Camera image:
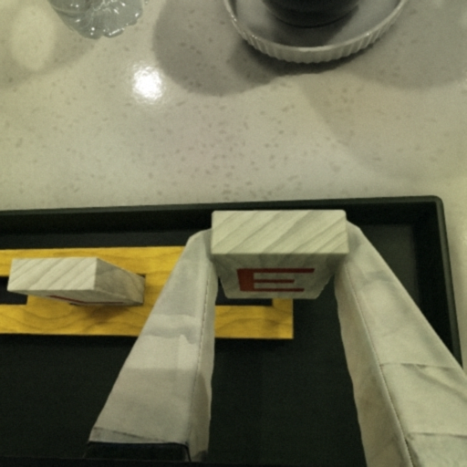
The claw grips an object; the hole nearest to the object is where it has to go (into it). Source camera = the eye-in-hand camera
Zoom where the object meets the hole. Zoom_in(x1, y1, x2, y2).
zoom_in(120, 130, 410, 420)
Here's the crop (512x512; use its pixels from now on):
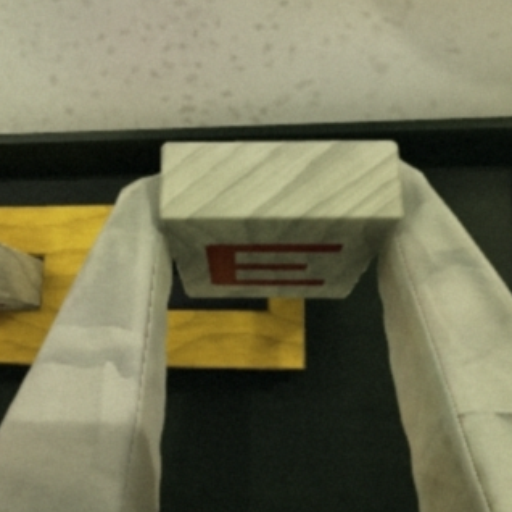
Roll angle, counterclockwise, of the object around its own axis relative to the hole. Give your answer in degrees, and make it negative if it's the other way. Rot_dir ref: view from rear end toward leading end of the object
+1
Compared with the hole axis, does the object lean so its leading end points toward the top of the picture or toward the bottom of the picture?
down
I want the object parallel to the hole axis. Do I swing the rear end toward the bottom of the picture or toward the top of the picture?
down
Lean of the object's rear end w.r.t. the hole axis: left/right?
right
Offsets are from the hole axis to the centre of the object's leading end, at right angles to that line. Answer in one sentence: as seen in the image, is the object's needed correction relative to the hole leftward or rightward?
Its needed correction is leftward.
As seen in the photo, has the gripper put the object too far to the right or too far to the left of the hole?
It has put it too far to the right.
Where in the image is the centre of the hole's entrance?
(195, 282)
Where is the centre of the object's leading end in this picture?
(266, 270)
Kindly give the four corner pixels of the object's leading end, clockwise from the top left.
(187, 243), (344, 243), (347, 298), (186, 298)
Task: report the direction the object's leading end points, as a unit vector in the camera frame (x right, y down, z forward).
[0.05, 0.35, 0.94]
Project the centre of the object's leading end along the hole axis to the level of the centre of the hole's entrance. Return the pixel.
(272, 283)
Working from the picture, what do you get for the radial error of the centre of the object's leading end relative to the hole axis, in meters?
0.0190
